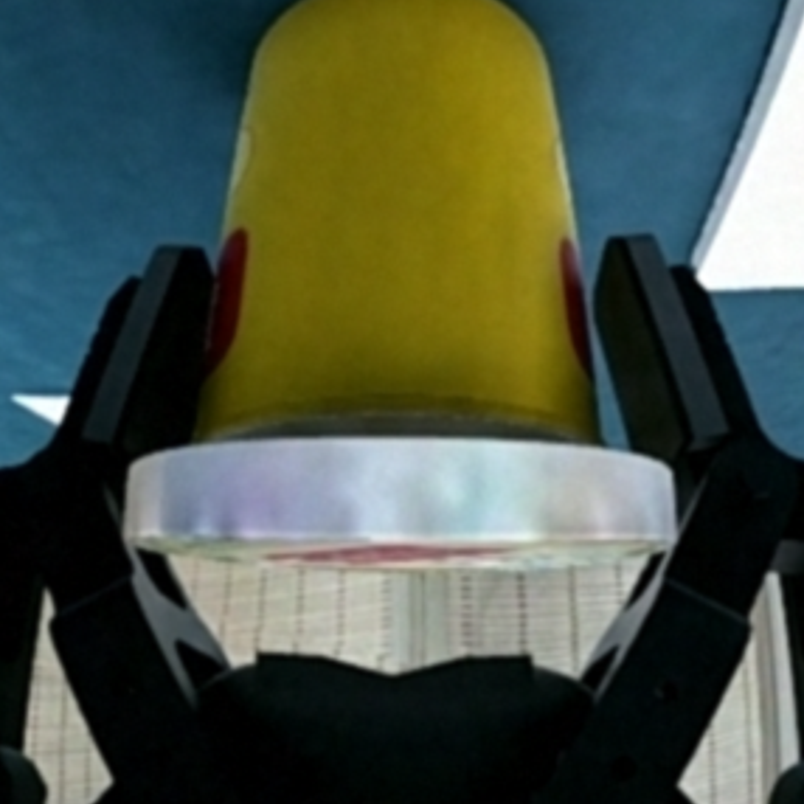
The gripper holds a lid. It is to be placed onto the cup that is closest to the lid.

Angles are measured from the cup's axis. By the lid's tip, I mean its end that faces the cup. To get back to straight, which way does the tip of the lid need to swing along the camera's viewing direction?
Away from the camera

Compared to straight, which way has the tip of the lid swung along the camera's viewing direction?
Toward the camera

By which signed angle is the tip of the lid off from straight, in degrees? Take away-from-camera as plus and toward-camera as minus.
-5°

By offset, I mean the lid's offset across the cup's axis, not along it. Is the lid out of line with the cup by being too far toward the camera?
Yes

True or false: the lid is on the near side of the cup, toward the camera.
True
